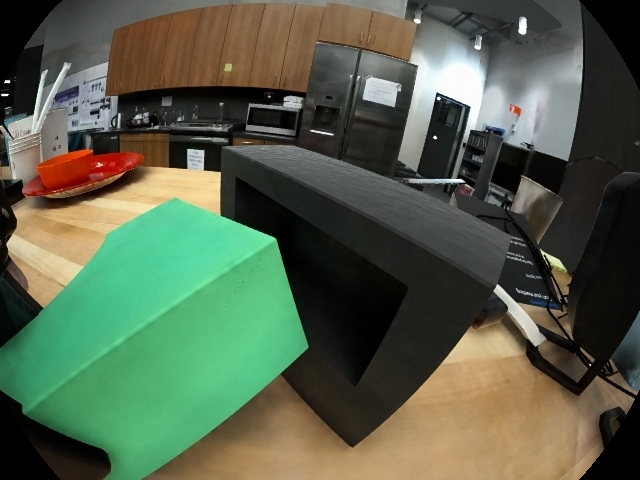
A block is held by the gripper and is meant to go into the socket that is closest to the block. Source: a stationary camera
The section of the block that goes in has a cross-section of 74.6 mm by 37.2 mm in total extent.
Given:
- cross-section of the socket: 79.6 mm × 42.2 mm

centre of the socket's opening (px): [284, 269]
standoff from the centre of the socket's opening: 15 mm
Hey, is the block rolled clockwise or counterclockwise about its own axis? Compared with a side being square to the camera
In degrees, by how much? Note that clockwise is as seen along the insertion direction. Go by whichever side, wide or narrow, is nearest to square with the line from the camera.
clockwise, 29°
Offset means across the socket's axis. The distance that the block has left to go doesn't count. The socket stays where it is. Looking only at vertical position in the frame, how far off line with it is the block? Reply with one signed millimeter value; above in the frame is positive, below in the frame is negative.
+10 mm
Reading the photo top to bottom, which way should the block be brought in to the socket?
Toward the bottom
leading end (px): [223, 256]
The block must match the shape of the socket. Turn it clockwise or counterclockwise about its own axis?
clockwise
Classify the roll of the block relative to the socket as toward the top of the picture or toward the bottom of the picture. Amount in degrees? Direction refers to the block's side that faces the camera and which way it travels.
up, 11°
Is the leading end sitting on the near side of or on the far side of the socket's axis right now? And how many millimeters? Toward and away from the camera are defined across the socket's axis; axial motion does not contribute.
far side, 12 mm
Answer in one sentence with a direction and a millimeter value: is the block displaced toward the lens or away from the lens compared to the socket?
It is displaced 12 mm away from the lens.
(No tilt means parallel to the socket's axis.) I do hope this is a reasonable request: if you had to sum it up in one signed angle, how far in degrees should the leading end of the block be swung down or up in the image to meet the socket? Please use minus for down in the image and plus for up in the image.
-15°
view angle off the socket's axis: 60°
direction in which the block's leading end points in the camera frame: [0.66, -0.47, 0.59]
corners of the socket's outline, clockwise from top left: [235, 175], [409, 287], [355, 387], [234, 260]
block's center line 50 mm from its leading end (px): [104, 335]
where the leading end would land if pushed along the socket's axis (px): [260, 246]
